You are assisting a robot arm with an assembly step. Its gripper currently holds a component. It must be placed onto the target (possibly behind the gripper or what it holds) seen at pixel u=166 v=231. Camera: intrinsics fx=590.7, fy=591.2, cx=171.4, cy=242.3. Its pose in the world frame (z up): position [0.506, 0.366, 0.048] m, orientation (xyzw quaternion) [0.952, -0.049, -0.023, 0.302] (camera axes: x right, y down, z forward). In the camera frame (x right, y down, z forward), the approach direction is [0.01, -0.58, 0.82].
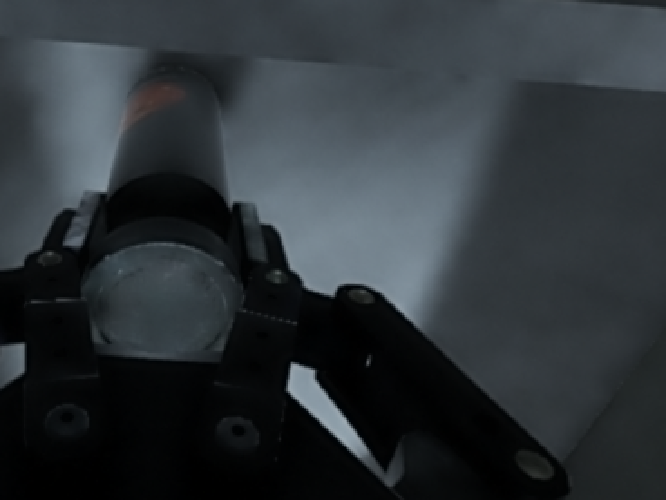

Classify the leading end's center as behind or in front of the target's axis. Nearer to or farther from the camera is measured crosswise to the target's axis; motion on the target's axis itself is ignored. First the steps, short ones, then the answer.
Leading end at [162, 284], target at [166, 231]
Gap along the axis ≈ 28.2 mm
Pushed straight on, it lands at [164, 225]
Its miss has a component of 5.8 px toward the viewer
Scale that way ≈ 2.76 px/mm
Offset = 5.8 / 2.76 = 2.1 mm
Final answer: in front
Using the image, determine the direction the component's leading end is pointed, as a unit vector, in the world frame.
[-0.01, -0.06, -1.00]
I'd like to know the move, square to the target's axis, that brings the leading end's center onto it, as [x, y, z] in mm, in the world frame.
[0.2, -2.2, 0.0]
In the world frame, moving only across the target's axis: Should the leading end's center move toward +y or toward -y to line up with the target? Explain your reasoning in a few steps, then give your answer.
Move to the right ≈ 0.5 mm, along [0.99, -0.15, 0.00]
Move away from the viewer ≈ 2.1 mm, along [-0.15, -0.99, 0.00]
y: 0.5 × -0.15 + 2.1 × -0.99 = -2.2 mm
Final answer: -y
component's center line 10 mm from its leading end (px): [161, 308]
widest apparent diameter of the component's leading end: 156 px
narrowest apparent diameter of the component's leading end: 126 px
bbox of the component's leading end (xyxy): [84, 217, 240, 343]
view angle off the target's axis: 34°
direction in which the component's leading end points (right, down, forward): [0.01, -0.52, 0.85]
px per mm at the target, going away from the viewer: 2.7
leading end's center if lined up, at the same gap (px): [164, 291]
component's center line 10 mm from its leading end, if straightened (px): [161, 310]
